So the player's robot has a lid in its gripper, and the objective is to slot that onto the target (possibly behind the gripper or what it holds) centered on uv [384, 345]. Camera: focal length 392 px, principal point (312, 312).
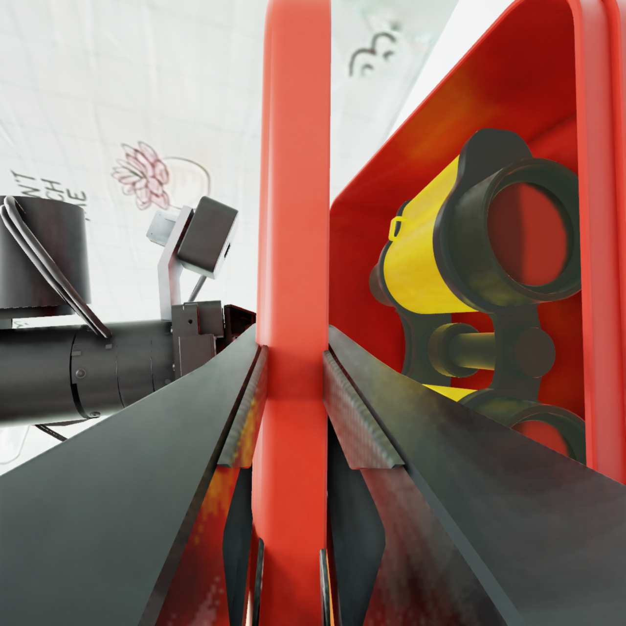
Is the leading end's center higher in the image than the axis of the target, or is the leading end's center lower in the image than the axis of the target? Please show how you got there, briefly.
Leading end at (314, 366), target at (384, 345)
Gap along the axis ≈ 27.2 mm
Pushed straight on, it lands at (375, 367)
Its miss has a component of 22.7 px toward the bottom of the picture
Scale that way ≈ 2.4 px/mm
Offset = 22.7 / 2.4 = 9.5 mm
Answer: lower
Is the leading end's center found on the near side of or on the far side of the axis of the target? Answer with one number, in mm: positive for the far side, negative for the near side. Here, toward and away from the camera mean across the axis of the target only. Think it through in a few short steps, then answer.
Leading end at (314, 366), target at (384, 345)
Gap along the axis ≈ 27.2 mm
Pushed straight on, it lands at (375, 367)
Its miss has a component of 8.2 px to the far side
Scale that way ≈ 1.04 px/mm
Offset = 8.2 / 1.04 = 7.9 mm
Answer: 7.9
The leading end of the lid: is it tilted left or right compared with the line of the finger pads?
right
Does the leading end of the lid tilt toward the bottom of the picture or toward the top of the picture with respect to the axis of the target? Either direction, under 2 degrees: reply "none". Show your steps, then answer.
Leading end at (314, 366)
10 mm back along its center line: (289, 365)
If it were straight, that would be at (290, 365)
The difference has a component of 0.5 px toward the bottom of the picture
At about 2.49 px/mm, that's 0.5 / 2.49 = 0.2 mm
Its rear end leans asin(0.2 / 10) = 1° that way, so its leading end points toward the top of the picture
Answer: none
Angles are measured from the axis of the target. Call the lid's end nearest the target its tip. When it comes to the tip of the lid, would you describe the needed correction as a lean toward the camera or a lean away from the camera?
Away
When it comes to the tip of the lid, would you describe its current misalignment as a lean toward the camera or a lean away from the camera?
Toward
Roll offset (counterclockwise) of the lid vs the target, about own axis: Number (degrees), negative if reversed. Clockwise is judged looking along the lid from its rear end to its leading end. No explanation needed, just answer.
0
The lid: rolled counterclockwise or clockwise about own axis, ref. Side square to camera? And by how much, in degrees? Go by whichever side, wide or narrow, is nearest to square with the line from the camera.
clockwise, 3 degrees
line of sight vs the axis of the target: 64 degrees
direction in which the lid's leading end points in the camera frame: [1.00, 0.01, 0.02]
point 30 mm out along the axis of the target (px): (313, 342)
